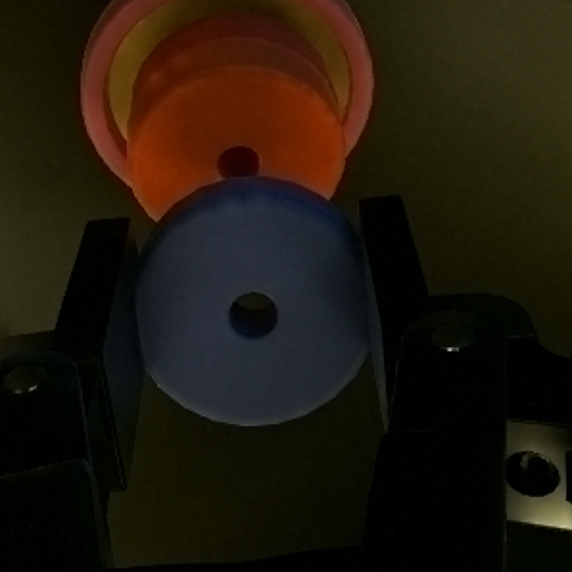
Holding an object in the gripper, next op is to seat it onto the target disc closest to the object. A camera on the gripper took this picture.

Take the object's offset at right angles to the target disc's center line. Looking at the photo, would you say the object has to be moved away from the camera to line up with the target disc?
No
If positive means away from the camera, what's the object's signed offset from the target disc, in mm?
+9 mm
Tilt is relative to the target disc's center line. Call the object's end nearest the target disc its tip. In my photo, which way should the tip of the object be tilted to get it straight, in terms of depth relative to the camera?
Toward the camera
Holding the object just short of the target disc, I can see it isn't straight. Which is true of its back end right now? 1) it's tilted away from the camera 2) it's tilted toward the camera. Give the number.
2
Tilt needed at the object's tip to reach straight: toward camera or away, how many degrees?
Toward, 19°
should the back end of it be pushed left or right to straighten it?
right
